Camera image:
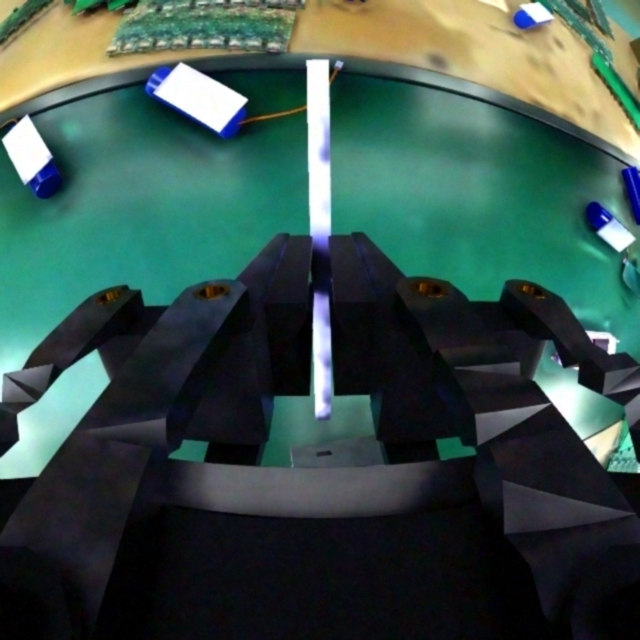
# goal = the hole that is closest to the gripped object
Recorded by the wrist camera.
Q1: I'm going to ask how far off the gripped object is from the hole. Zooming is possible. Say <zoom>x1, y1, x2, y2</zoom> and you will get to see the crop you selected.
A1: <zoom>260, 340, 390, 470</zoom>
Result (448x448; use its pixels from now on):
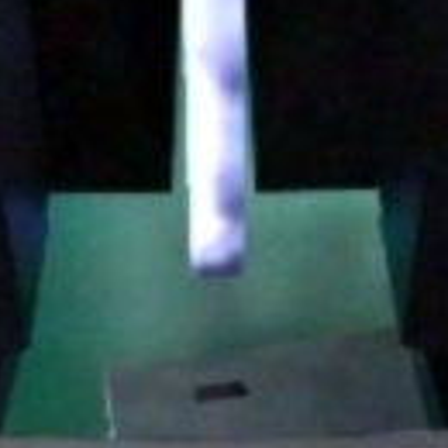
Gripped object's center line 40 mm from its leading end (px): x=214, y=14
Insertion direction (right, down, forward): [0.01, 0.88, 0.47]
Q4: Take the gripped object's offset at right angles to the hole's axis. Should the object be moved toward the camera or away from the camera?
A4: toward the camera
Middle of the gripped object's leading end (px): x=217, y=272
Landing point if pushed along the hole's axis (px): x=217, y=382
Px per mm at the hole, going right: 7.0
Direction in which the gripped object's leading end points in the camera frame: [0.01, 0.89, 0.46]
